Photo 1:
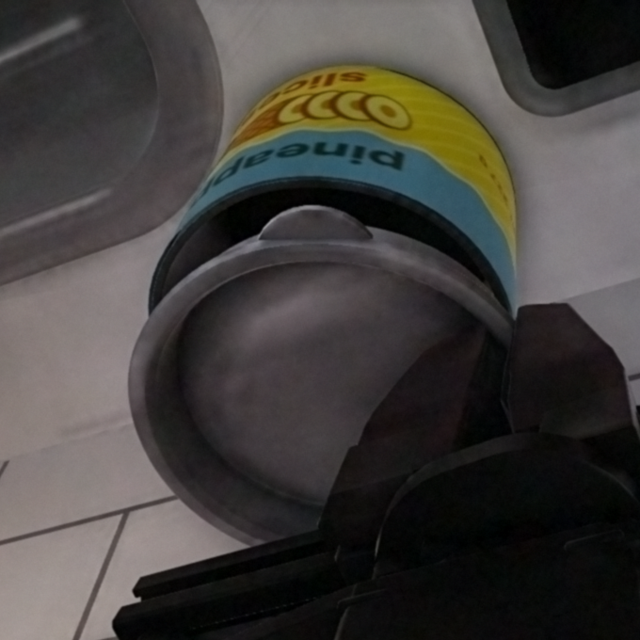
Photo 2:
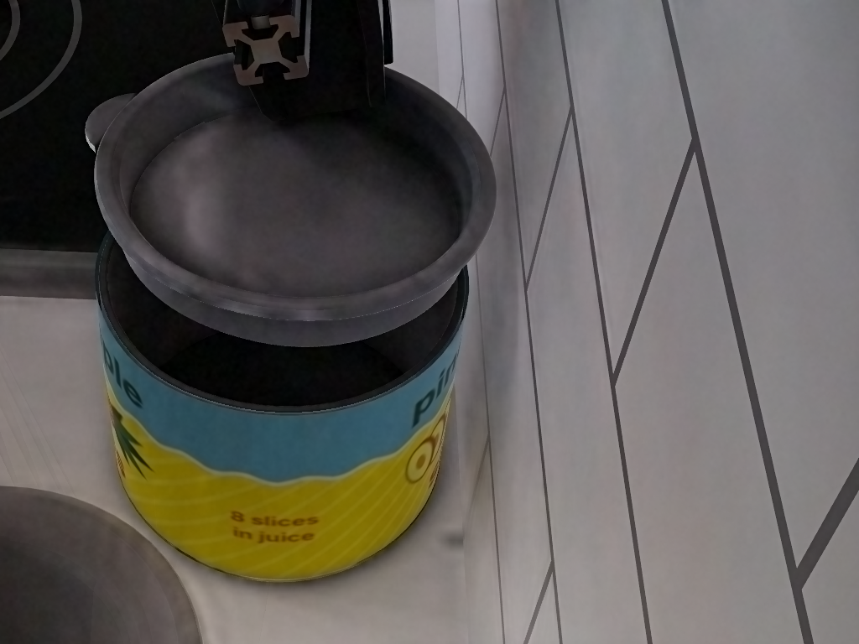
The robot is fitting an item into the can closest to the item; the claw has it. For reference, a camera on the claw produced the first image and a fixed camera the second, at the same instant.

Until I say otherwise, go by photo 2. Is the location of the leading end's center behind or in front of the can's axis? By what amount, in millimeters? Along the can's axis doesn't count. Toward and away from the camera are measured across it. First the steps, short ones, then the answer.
Photo 2: leading end at (296, 221), can at (284, 271)
Photo 1: leading end at (344, 379), can at (330, 345)
Let g be the gap along the axis, d the offset away from photo 2's camera, and s the offset to the right in photo 2
s ≈ 1.7 mm
In photo 2 it looks 8.7 mm out along the axis: 0.69 g + 0.73 d = 8.7
In photo 1 it looks 4.9 mm out along the axis: 0.6 g - 0.49 d + 0.63 s = 4.9
Solving: g = 9.1 mm, d = 3.3 mm
Final answer: behind, 3.3 mm
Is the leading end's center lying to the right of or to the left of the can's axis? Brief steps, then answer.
Leading end at (296, 221), can at (284, 271)
Gap along the axis ≈ 9.1 mm
Pushed straight in, it lands at (294, 257)
Its miss has a component of 9.9 px to the right
Scale that way ≈ 5.76 px/mm
Offset = 9.9 / 5.76 = 1.7 mm
Final answer: right
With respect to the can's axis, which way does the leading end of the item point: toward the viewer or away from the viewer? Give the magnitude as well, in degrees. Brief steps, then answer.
If it were straight, the item would be seen about 45° from end-on
It's seen about 47° from end-on
Its tail end leans 47 - 45 = 2° away from the viewer, so its leading end points toward the viewer
Final answer: toward, 2°
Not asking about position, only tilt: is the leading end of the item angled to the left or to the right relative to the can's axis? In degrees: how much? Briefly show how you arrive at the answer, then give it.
Leading end at (296, 221)
10 mm back along its center line: (298, 177)
If it were straight, that would be at (297, 178)
The difference has a component of 0.6 px to the right
At about 6.06 px/mm, that's 0.6 / 6.06 = 0.1 mm
Its tail end leans asin(0.1 / 10) = 1° that way, so its leading end points to the left
Final answer: left, 1°
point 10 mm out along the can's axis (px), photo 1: (320, 380)
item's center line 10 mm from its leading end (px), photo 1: (337, 418)
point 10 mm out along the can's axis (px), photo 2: (285, 230)
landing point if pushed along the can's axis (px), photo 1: (351, 347)
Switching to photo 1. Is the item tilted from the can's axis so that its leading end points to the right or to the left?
left
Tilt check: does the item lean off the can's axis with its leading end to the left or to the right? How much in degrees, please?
left, 2°
